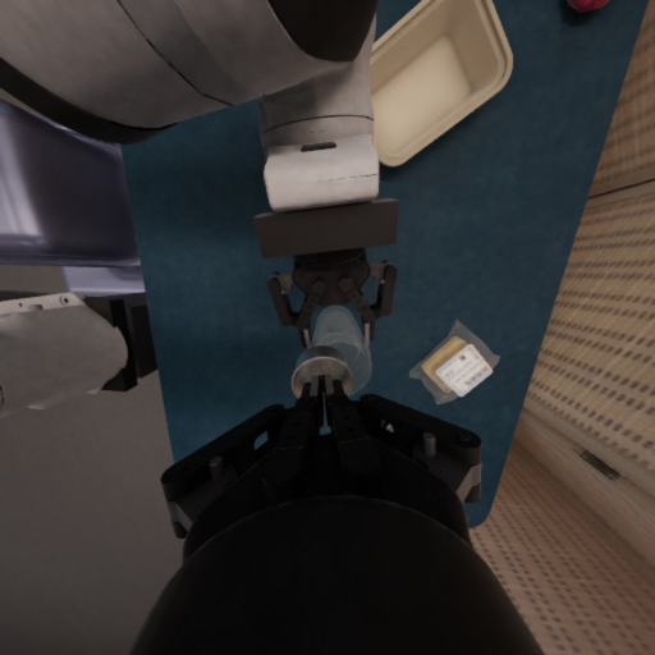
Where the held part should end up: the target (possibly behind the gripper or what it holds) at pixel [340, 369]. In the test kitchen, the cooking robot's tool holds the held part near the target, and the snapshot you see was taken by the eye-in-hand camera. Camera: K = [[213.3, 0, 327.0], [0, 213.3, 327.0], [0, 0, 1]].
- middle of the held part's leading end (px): (321, 368)
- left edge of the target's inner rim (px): (312, 369)
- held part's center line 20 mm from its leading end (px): (322, 382)
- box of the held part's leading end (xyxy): [295, 345, 347, 389]
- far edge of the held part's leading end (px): (322, 389)
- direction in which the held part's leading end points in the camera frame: [-0.06, -0.39, 0.92]
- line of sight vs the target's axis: 25.8 deg
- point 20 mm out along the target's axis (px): (341, 379)
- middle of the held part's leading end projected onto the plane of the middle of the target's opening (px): (322, 362)
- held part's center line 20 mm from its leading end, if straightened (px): (320, 379)
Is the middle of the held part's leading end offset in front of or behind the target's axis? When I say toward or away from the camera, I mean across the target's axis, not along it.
in front
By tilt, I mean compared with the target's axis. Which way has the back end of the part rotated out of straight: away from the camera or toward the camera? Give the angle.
Away from the camera, 8.5°
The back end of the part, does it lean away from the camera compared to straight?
Yes
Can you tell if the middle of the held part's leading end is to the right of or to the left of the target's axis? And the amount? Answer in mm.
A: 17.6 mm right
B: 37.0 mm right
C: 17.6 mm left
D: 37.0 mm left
C
